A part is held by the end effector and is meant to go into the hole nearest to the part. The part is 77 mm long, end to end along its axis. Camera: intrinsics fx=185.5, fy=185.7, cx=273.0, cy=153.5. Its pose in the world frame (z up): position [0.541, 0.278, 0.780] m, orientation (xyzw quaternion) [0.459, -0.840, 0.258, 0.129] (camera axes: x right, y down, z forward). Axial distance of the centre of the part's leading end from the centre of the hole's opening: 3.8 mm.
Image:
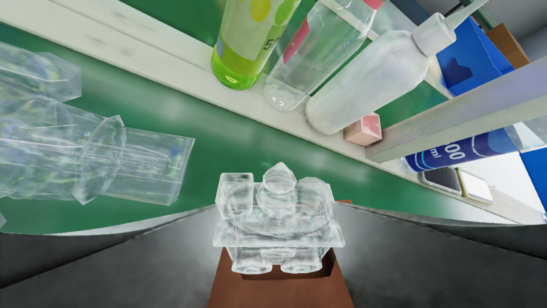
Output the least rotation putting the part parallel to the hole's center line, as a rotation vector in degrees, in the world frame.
[4, 9, -4]

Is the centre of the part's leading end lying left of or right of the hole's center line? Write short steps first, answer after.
Leading end at [275, 244], hole at [284, 248]
Gap along the axis ≈ 3.8 mm
Pushed straight in, it lands at [275, 247]
Its miss has a component of 8.6 px left
Scale that way ≈ 1.54 px/mm
Offset = 8.6 / 1.54 = 5.6 mm
Answer: left

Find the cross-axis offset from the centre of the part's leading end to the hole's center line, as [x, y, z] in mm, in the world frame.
[-3.2, -3.5, 3.1]

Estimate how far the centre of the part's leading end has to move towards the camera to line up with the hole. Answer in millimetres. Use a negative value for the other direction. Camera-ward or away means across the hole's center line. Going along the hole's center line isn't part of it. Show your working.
Leading end at [275, 244], hole at [284, 248]
Gap along the axis ≈ 3.8 mm
Pushed straight in, it lands at [275, 247]
Its miss has a component of 1.4 px farther from the camera
Scale that way ≈ 1.53 px/mm
Offset = 1.4 / 1.53 = 0.9 mm
Answer: 0.9

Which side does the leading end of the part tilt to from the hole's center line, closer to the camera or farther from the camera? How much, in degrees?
10 deg farther

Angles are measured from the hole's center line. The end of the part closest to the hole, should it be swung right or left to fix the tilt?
It should be swung right.

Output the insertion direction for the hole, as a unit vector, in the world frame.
[-0.70, 0.00, -0.71]
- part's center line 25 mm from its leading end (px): [275, 228]
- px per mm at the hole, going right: 1.5
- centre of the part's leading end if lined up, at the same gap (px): [284, 245]
